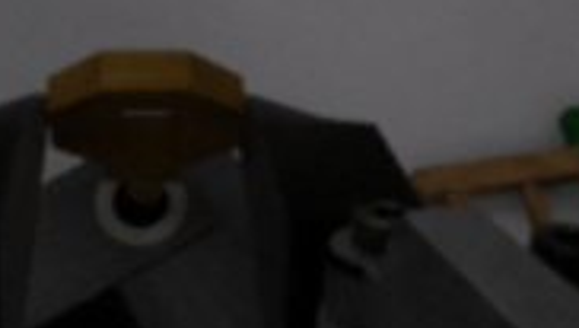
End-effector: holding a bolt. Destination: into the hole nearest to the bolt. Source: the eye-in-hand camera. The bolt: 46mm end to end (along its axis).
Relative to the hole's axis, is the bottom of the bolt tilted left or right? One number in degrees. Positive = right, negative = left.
-0.9
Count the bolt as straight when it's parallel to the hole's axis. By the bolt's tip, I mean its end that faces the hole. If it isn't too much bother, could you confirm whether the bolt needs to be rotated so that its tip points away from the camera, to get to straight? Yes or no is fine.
No
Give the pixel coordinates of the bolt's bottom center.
(145, 195)
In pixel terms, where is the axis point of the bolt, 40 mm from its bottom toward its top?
(145, 89)
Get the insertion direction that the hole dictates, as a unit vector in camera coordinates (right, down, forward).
[0.01, 0.54, 0.84]
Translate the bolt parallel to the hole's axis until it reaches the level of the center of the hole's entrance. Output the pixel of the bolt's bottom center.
(145, 199)
